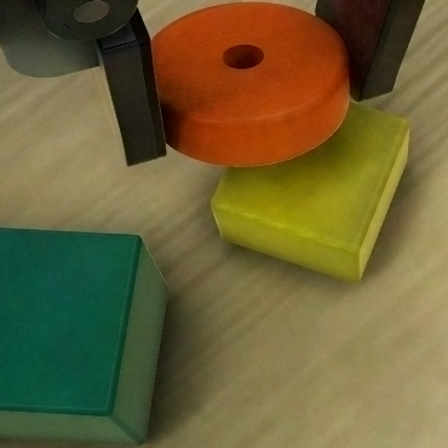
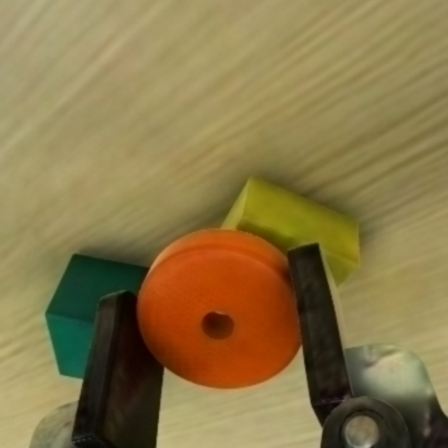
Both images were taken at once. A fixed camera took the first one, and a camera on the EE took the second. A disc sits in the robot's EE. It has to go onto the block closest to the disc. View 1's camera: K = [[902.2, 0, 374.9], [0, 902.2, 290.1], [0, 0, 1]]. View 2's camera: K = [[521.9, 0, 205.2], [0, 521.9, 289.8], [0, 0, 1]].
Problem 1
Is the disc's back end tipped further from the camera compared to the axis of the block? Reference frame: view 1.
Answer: Yes
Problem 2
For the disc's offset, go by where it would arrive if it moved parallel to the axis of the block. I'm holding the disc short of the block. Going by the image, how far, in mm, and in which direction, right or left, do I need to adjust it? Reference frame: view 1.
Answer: 9.8 mm, right
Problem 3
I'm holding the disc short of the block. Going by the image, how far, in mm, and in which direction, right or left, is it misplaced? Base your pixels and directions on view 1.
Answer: 9.8 mm, left
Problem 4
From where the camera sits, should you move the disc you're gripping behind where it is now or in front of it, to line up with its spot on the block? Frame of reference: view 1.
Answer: In front
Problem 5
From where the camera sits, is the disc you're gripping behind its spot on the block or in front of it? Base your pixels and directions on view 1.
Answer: Behind
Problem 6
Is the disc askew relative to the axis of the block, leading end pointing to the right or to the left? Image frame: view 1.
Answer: Left
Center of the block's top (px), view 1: [311, 160]
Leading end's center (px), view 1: [249, 103]
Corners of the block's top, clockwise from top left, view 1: [269, 74], [412, 118], [358, 254], [207, 204]
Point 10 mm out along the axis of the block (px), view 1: [308, 133]
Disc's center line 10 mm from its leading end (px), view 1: [244, 57]
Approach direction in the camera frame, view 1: [-0.01, 0.37, 0.93]
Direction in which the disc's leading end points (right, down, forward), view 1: [-0.01, 0.65, 0.76]
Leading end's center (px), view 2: [224, 300]
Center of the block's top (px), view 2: [272, 281]
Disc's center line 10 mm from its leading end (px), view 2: [218, 324]
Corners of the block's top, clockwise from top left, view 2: [243, 216], [362, 266], [295, 333], [194, 294]
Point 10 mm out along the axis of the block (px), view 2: [269, 312]
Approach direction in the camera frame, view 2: [0.17, -0.75, 0.64]
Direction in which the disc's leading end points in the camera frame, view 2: [0.14, -0.50, 0.86]
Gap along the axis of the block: 12.4 mm
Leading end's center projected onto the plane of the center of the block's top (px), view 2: [231, 262]
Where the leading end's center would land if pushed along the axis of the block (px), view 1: [257, 138]
